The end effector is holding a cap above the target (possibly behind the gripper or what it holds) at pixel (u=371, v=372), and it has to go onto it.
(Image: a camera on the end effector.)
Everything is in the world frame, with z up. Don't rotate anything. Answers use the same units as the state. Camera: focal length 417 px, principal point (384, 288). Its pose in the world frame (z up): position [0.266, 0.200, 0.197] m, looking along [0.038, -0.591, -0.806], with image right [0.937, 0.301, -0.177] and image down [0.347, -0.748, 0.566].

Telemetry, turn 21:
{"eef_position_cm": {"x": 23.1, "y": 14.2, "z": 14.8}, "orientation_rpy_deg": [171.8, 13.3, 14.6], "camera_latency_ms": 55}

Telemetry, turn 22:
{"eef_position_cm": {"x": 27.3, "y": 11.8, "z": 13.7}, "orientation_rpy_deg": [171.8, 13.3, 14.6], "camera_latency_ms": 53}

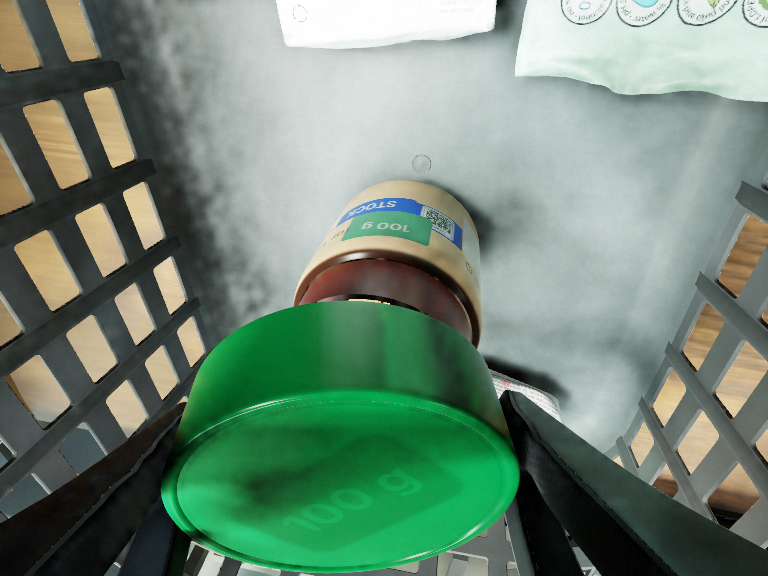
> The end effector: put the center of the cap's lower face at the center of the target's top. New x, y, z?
{"x": 27.8, "y": 10.2, "z": 10.8}

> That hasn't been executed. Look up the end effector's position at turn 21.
{"x": 23.1, "y": 14.2, "z": 14.8}

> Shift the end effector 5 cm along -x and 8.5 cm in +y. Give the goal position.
{"x": 22.3, "y": 20.3, "z": 13.7}
